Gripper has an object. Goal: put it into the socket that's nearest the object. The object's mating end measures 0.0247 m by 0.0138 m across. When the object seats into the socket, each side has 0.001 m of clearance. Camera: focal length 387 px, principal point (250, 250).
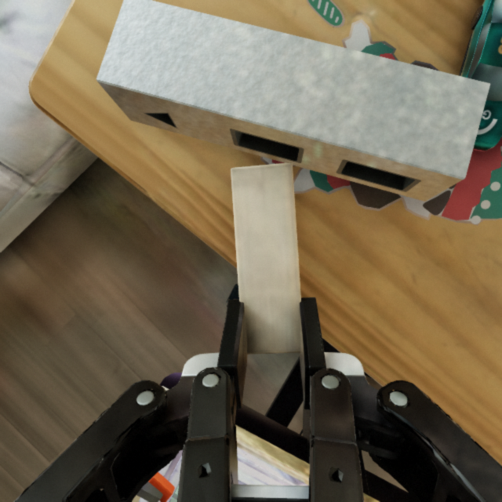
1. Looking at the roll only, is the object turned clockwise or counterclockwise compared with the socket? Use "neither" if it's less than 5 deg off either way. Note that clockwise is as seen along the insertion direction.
neither
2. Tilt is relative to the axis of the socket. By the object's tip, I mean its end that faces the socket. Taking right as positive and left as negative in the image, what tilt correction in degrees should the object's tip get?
21°
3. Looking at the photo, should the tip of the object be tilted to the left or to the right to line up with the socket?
To the right.
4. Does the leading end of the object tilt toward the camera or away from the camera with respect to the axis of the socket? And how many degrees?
Toward, 4 deg
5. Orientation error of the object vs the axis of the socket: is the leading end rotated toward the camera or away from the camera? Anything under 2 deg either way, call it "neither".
Toward
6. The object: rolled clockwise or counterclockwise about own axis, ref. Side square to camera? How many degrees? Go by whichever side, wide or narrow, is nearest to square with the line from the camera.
Counterclockwise, 4 deg
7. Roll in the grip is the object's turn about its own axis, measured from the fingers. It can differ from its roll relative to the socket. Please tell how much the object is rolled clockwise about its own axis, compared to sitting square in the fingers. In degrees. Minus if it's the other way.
-2
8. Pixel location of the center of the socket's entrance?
(266, 146)
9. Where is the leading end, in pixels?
(262, 168)
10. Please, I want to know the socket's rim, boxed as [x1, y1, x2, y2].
[234, 130, 299, 161]
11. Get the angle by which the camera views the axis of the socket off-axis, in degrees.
71 deg
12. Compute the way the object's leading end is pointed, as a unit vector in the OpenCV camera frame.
[-0.07, -1.00, -0.01]
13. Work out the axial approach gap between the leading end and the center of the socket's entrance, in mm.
9.3 mm
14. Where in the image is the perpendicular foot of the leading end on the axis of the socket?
(260, 167)
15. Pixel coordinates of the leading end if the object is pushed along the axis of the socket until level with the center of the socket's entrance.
(268, 147)
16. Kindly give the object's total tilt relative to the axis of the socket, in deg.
21 deg
